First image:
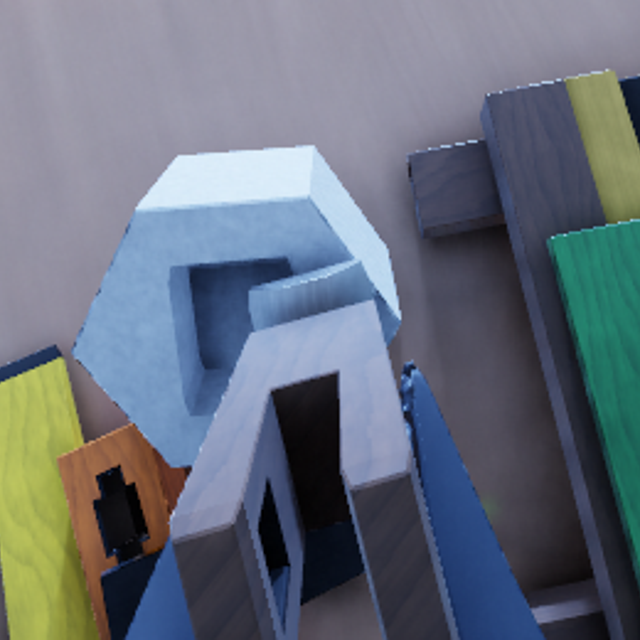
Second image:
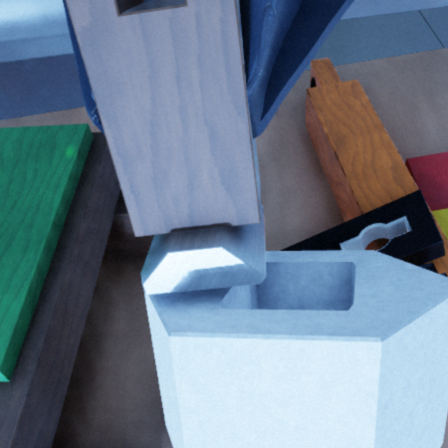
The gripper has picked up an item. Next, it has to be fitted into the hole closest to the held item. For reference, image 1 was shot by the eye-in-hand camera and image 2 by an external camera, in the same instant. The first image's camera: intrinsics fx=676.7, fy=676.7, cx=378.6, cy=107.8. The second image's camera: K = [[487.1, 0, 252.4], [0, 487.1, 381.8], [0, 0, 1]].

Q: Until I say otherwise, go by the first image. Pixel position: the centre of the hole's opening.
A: [237, 338]
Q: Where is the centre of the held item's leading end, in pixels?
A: [325, 352]
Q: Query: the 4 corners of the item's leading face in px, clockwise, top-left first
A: [247, 287], [363, 256], [403, 416], [287, 450]
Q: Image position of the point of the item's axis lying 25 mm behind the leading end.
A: [324, 396]
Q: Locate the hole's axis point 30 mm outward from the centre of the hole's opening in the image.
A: [215, 427]
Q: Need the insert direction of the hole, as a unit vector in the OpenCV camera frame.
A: [-0.07, -0.21, 0.98]
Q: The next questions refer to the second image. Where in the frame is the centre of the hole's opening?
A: [294, 282]
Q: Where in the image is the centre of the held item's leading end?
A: [210, 253]
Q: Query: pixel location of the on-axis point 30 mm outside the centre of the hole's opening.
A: [291, 135]
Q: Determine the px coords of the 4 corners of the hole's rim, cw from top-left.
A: [251, 262], [356, 261], [353, 310], [214, 308]
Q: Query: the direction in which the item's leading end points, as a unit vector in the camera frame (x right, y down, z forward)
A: [0.12, 0.74, 0.66]
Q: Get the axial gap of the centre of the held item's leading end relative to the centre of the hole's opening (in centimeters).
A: 0.6
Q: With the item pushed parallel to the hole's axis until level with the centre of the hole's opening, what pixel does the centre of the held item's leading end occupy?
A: [212, 280]
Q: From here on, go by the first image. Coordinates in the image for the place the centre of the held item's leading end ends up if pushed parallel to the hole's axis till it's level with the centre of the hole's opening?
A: [326, 336]
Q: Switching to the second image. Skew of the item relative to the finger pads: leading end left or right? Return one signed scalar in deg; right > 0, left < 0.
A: 0
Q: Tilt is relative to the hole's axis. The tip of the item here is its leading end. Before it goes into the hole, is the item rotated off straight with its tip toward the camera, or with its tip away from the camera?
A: It's rotated with its tip away from the camera.
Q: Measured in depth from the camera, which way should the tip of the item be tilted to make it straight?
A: Toward the camera
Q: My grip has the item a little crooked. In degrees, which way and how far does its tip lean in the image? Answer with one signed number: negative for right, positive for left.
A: -4°
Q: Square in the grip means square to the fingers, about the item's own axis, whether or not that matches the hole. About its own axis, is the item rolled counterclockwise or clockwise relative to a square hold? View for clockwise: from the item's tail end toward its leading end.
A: counterclockwise
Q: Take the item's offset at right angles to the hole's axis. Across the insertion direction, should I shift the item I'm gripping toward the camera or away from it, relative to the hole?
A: I should shift it toward the camera.
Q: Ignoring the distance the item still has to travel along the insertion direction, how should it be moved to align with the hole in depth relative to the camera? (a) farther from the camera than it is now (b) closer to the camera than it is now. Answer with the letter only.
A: b
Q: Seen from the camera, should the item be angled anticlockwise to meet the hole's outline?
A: No
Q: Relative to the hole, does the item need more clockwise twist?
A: Yes.
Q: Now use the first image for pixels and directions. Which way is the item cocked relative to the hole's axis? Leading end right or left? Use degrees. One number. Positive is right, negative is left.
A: 2
